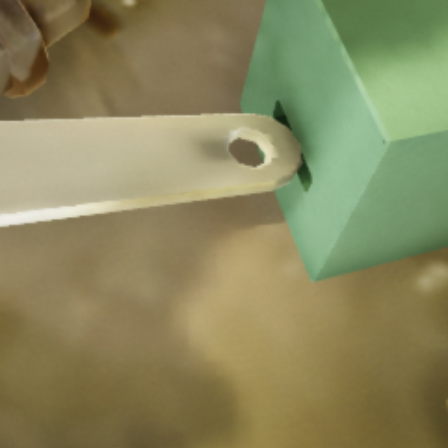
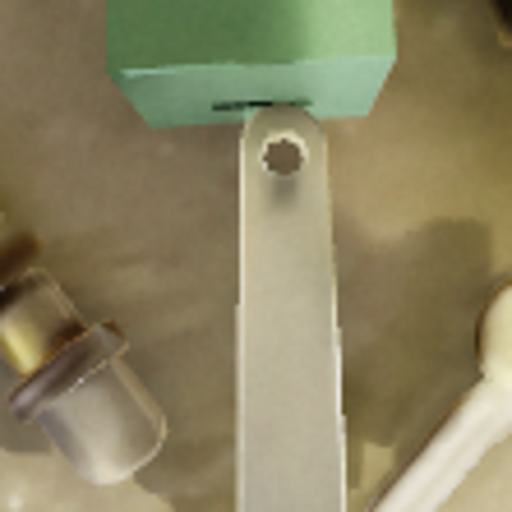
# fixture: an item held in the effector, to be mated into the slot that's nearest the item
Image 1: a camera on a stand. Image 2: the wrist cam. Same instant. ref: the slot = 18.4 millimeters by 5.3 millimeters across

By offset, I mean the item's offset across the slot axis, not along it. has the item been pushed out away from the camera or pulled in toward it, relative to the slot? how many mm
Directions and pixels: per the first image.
pulled in toward the camera, 5.6 mm

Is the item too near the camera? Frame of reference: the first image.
Yes

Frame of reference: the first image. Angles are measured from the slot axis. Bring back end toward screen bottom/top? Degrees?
Toward screen bottom, 5°

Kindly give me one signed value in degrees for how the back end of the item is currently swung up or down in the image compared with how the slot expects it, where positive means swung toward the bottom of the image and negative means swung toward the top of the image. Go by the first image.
-5°

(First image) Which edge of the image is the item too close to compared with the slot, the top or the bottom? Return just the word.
bottom

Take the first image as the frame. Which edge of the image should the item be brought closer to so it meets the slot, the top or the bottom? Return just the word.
top

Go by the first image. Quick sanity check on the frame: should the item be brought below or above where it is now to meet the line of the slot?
Above

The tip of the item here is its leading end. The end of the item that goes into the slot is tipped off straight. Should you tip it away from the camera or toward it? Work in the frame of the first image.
toward

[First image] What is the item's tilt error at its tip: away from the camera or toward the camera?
The tip is off by 6° away from the camera.

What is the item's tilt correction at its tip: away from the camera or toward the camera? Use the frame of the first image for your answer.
The tip needs 6° toward the camera.
